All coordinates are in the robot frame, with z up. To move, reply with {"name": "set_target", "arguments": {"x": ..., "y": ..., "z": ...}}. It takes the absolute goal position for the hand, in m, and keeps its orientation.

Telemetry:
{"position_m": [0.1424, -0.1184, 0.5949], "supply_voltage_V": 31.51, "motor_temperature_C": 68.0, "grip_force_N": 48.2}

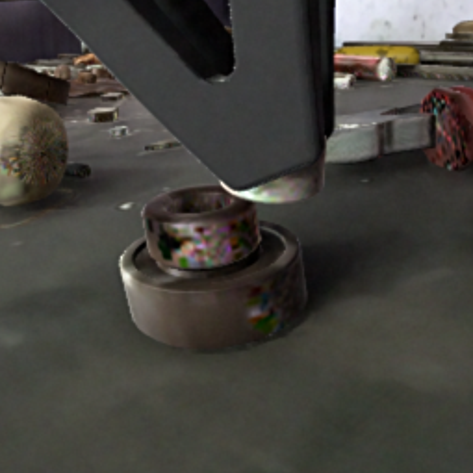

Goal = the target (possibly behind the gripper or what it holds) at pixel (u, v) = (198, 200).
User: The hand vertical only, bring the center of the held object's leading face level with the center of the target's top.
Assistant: {"name": "set_target", "arguments": {"x": 0.1424, "y": -0.1184, "z": 0.5924}}

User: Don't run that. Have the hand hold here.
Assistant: {"name": "set_target", "arguments": {"x": 0.1424, "y": -0.1184, "z": 0.5949}}
